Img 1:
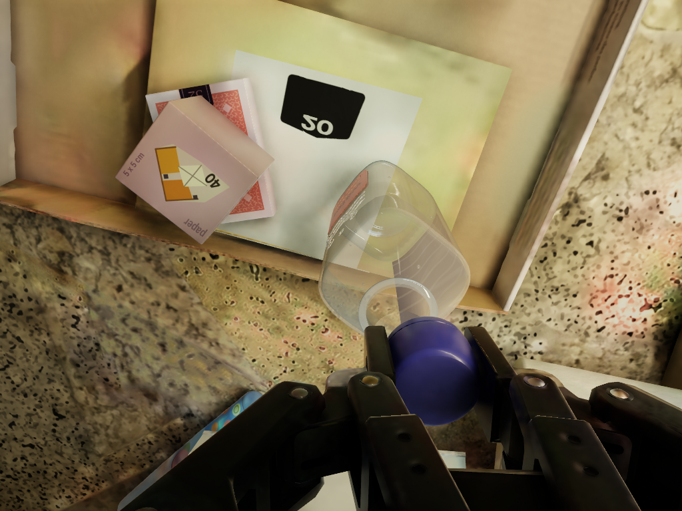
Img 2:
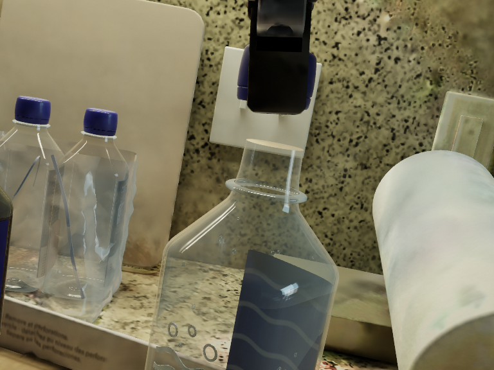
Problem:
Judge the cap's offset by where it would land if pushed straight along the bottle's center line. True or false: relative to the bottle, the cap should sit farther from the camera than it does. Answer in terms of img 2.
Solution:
False
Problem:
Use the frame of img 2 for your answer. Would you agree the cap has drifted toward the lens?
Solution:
No
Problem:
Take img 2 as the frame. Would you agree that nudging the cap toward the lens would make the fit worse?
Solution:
No
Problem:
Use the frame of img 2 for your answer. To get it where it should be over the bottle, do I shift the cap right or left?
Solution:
right
